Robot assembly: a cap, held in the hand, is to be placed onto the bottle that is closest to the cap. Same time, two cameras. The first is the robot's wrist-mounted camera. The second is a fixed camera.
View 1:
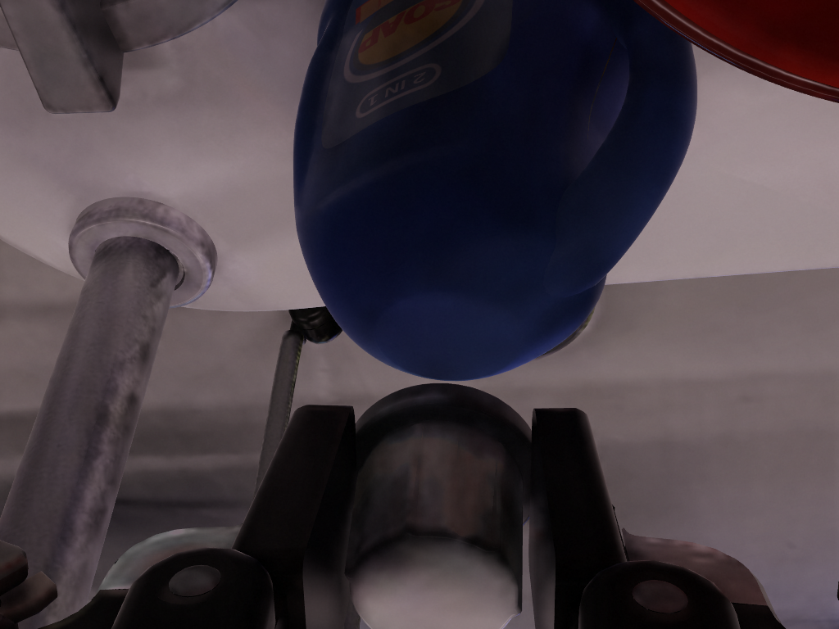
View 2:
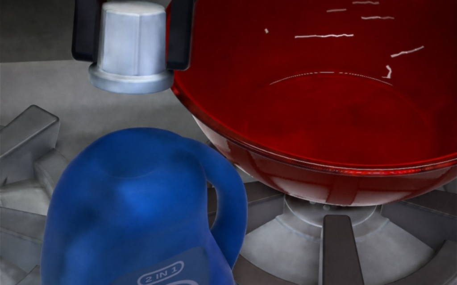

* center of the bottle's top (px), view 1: [450, 338]
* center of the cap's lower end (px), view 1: [442, 461]
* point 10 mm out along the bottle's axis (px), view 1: [446, 392]
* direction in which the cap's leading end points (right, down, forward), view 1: [0.07, -0.50, 0.86]
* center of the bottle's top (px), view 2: [130, 152]
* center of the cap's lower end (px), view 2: [131, 82]
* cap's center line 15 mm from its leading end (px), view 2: [132, 34]
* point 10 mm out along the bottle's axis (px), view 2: [129, 129]
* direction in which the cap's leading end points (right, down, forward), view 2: [-0.07, 0.94, 0.35]
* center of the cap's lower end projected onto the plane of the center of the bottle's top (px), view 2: [134, 142]
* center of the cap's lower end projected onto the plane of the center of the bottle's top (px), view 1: [452, 317]

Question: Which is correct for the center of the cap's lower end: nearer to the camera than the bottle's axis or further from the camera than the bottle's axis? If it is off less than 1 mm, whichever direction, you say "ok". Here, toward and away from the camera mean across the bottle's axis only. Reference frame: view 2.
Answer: further

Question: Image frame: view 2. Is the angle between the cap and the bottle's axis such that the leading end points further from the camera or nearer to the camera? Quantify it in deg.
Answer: 21° nearer

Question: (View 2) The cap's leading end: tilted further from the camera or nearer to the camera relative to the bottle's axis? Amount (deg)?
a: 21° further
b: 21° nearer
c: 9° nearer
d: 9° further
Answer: b

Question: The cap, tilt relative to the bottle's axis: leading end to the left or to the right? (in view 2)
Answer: left

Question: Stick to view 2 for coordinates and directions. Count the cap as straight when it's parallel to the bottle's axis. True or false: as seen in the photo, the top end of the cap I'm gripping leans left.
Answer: False
